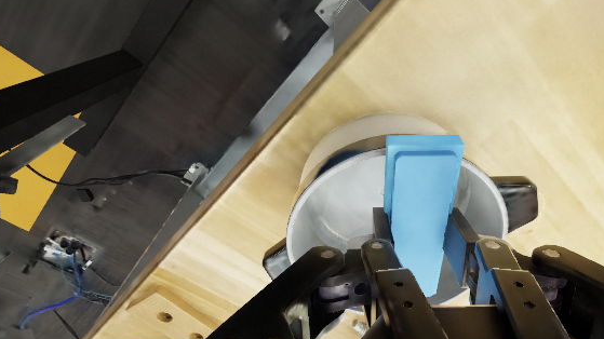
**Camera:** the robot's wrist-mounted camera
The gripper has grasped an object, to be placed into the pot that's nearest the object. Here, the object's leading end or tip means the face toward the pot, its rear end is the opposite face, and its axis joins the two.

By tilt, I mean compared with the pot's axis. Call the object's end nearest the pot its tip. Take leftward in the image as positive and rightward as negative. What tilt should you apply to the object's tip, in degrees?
3.6°
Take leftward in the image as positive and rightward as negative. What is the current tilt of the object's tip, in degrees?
-3.6°
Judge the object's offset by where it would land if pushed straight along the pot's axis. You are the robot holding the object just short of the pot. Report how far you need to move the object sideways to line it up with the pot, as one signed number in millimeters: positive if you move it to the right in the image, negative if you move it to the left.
-12.4 mm
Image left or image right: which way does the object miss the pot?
Image right
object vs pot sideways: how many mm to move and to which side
12.4 mm, left
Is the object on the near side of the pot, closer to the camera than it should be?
Yes
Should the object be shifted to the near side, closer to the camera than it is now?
No
